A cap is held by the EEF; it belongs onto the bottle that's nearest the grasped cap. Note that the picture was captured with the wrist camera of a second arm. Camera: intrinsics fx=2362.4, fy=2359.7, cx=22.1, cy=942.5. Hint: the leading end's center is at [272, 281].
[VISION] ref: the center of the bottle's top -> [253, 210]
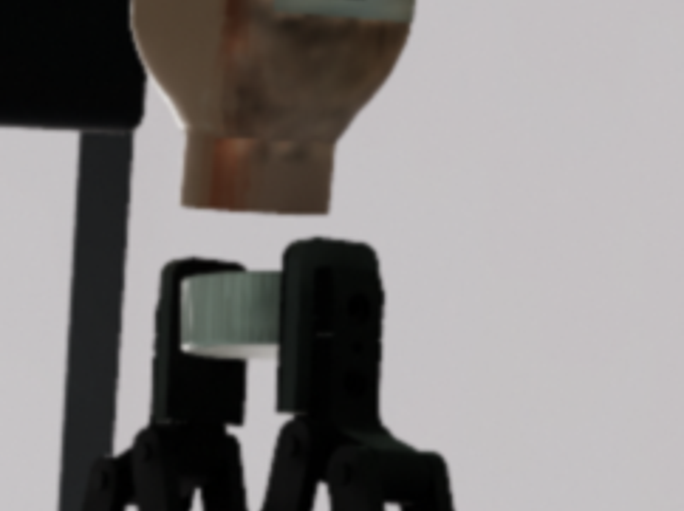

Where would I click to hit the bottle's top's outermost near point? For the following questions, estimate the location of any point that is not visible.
[252, 212]
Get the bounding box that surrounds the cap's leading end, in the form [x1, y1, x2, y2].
[182, 270, 362, 292]
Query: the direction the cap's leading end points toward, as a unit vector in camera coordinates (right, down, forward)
[0.02, -0.99, -0.16]
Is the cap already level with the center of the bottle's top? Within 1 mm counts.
No
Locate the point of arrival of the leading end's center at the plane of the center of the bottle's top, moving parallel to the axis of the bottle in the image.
[278, 213]
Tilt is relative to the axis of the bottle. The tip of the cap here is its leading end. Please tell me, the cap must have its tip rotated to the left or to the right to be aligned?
To the right.
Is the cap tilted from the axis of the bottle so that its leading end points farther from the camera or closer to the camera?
Farther
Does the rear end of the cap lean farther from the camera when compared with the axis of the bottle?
No
